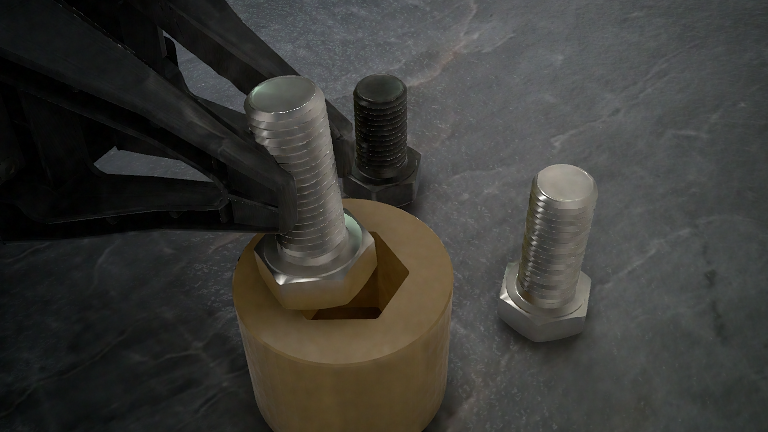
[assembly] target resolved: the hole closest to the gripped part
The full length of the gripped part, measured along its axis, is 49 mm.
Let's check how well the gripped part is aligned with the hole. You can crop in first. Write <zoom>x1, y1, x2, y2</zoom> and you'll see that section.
<zoom>60, 0, 470, 410</zoom>
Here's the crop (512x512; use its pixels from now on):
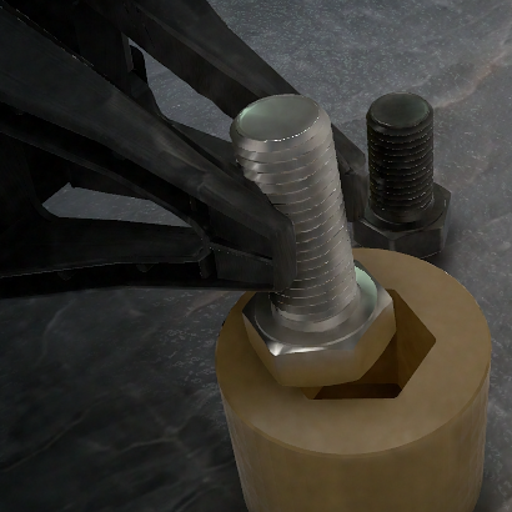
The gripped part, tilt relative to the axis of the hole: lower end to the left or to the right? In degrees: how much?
4° right
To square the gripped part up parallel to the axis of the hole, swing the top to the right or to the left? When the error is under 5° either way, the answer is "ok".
ok
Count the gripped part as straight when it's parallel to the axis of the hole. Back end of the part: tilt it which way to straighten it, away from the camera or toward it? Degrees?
Toward the camera, 4°
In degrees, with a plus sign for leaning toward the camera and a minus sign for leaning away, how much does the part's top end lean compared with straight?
-4°
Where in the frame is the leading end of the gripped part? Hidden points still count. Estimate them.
[323, 340]
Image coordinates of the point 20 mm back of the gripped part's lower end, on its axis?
[307, 259]
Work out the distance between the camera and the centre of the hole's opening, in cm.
19.4 cm
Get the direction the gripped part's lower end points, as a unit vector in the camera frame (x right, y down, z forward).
[0.09, 0.75, 0.66]
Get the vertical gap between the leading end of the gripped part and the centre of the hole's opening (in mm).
1
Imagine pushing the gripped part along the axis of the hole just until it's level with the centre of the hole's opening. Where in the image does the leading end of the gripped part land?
[324, 344]
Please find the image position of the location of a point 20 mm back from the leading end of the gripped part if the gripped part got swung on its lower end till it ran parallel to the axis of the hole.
[315, 263]
